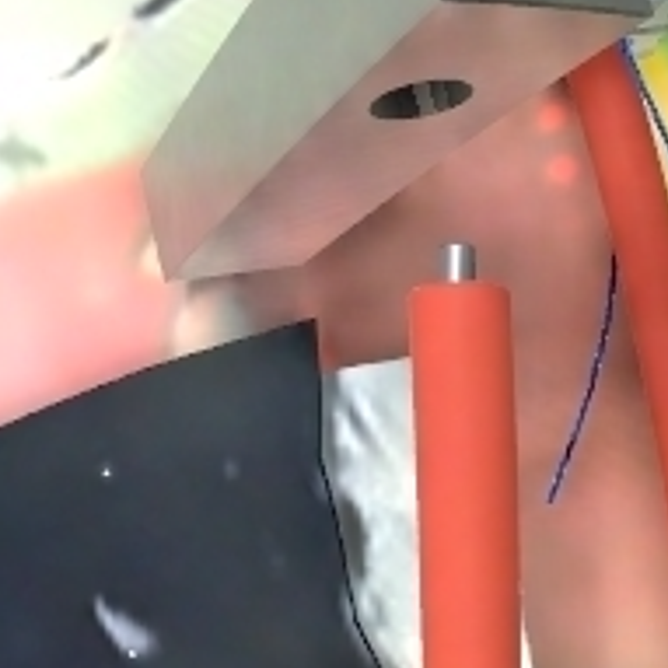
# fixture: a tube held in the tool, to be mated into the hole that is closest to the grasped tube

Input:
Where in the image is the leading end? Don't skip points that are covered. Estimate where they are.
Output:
[456, 245]
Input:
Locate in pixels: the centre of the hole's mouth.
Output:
[421, 100]
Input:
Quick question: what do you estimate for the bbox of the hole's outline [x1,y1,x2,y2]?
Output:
[368, 79, 473, 119]
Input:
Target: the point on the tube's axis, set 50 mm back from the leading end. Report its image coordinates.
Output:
[470, 588]
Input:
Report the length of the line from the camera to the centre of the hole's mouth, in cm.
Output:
16.6 cm
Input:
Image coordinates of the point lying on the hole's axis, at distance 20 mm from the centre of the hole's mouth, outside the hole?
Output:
[454, 227]
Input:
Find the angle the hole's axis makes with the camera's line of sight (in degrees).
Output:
70.1 degrees
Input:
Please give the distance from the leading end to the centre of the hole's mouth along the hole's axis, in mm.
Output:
22 mm
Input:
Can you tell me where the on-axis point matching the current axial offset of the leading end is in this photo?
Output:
[456, 239]
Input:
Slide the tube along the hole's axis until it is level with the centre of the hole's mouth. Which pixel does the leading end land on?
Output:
[421, 108]
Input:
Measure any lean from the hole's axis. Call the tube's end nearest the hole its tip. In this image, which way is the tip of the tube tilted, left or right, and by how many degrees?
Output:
Right, 9.7 degrees
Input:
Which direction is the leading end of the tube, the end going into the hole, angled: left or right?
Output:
right
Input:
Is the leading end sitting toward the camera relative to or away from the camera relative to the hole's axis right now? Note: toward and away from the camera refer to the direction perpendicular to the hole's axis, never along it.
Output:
away
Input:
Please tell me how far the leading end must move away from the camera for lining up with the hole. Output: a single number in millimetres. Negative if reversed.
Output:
-4
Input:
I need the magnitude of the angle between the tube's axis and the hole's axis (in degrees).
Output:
9.7 degrees
